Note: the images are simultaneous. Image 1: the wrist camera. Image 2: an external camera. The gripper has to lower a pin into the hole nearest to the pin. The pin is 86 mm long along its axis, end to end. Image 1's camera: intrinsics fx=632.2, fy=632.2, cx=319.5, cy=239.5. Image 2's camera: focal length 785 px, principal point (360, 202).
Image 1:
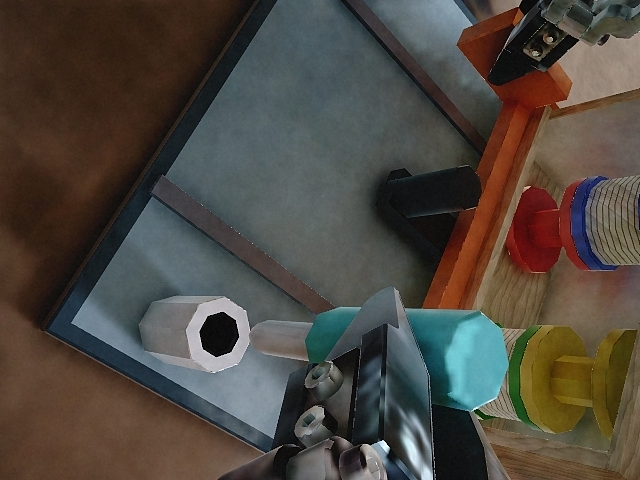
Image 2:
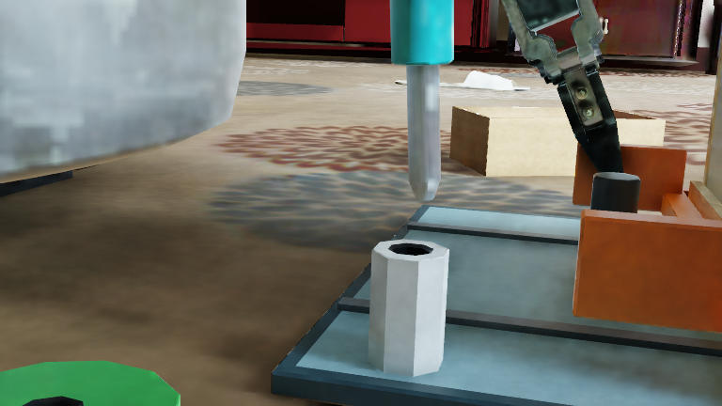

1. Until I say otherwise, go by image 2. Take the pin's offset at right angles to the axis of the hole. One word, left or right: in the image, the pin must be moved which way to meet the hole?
left

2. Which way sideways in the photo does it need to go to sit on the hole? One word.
left

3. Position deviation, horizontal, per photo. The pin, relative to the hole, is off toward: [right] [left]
Right

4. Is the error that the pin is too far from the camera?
Yes

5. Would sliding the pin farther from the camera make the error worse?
Yes

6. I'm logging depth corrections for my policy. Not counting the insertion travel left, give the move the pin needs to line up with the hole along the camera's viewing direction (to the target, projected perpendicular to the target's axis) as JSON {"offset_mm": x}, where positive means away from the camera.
{"offset_mm": -1.5}

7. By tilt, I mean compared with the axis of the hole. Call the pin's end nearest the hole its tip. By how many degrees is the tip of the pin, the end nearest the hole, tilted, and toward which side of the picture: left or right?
4° to the right

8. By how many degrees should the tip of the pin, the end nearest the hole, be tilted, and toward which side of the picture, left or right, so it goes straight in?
4° to the left

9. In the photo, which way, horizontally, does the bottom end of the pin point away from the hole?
Right
